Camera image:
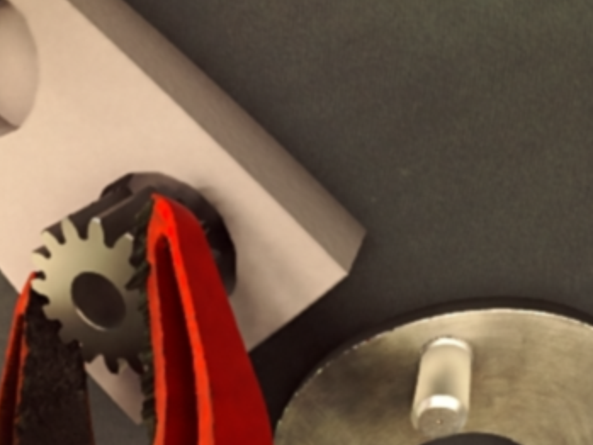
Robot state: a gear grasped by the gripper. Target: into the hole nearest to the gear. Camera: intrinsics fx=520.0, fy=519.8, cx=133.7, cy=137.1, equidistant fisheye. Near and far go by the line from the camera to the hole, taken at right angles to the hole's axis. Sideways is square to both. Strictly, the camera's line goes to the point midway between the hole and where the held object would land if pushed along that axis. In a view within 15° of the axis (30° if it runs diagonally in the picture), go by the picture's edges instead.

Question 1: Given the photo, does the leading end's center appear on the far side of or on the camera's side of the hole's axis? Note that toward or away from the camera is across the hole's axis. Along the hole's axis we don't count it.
far side

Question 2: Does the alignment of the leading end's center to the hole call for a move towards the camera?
yes

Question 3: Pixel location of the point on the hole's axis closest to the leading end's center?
[155, 255]

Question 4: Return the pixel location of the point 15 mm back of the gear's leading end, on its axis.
[121, 283]

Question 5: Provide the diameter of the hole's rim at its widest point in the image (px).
170

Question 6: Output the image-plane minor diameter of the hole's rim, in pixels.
133

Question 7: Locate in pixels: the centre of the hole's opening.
[157, 254]

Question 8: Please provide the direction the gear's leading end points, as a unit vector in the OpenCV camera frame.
[0.52, -0.22, 0.83]

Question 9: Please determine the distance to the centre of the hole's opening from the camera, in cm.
14.0 cm

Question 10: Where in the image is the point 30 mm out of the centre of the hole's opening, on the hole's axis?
[89, 303]

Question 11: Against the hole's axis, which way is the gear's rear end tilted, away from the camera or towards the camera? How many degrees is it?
1 degree towards

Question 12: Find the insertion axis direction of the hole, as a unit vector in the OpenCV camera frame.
[0.54, -0.20, 0.81]

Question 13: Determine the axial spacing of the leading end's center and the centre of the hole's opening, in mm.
0.9

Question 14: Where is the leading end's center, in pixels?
[151, 259]

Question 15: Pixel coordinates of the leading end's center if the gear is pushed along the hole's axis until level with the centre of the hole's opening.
[152, 258]

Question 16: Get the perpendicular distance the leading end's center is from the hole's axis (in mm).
2.2
